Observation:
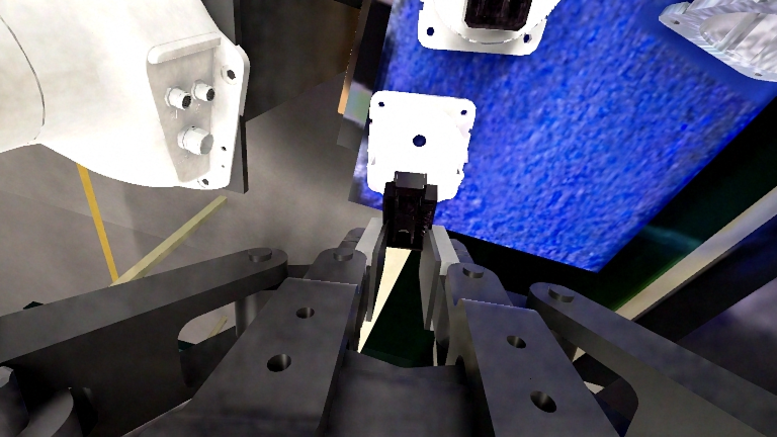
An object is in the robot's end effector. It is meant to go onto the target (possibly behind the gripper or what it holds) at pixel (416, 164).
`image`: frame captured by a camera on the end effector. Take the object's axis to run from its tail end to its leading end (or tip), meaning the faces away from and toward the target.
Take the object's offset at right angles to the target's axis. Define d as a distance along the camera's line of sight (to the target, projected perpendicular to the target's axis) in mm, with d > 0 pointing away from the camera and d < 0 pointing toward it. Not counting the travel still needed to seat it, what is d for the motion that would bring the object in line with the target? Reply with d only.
-8.6
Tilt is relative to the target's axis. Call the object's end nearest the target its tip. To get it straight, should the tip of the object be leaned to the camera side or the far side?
Lean it 16° to the far side.
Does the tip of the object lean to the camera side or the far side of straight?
It leans to the camera side, by 16°.
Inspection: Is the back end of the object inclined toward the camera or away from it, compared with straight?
The back end is inclined 16° away from the camera.
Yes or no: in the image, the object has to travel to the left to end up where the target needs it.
No
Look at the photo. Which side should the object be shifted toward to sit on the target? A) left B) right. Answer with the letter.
B
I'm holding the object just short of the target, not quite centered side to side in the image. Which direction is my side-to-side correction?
Rightward.
